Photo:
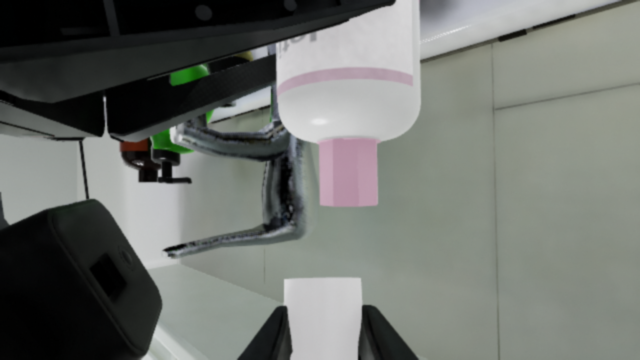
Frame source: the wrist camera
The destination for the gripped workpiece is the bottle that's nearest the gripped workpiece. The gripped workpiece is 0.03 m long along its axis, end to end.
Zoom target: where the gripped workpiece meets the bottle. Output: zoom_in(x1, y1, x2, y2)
zoom_in(220, 150, 430, 360)
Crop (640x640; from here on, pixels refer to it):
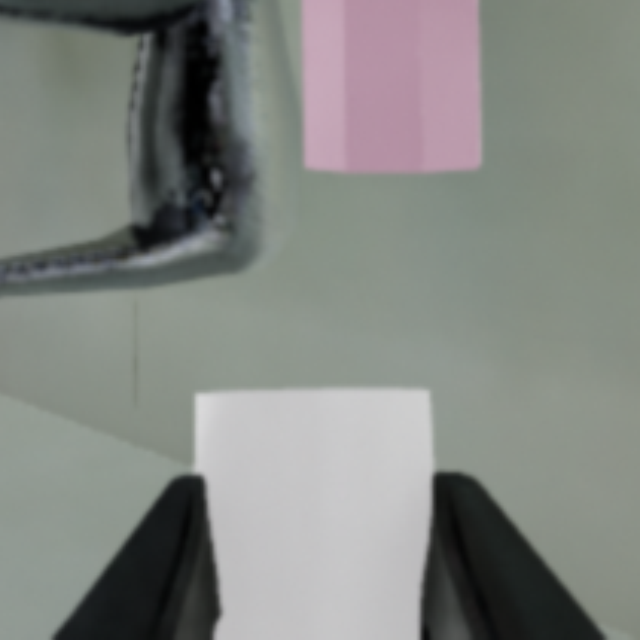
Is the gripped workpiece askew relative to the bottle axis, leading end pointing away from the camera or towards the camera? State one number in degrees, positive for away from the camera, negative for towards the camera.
18
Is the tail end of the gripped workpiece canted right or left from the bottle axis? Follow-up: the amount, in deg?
right, 1°
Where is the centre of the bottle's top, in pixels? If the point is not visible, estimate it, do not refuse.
(394, 166)
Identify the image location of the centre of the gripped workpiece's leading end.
(312, 393)
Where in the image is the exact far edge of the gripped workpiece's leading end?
(317, 396)
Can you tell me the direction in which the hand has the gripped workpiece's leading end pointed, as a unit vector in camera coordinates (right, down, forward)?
[-0.02, -0.95, 0.32]
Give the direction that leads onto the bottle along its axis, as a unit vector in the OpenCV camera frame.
[-0.02, -1.00, 0.01]
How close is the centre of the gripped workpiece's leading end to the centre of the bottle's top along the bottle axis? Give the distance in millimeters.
22.9 mm
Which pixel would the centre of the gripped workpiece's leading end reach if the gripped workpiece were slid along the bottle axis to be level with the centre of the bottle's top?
(309, 167)
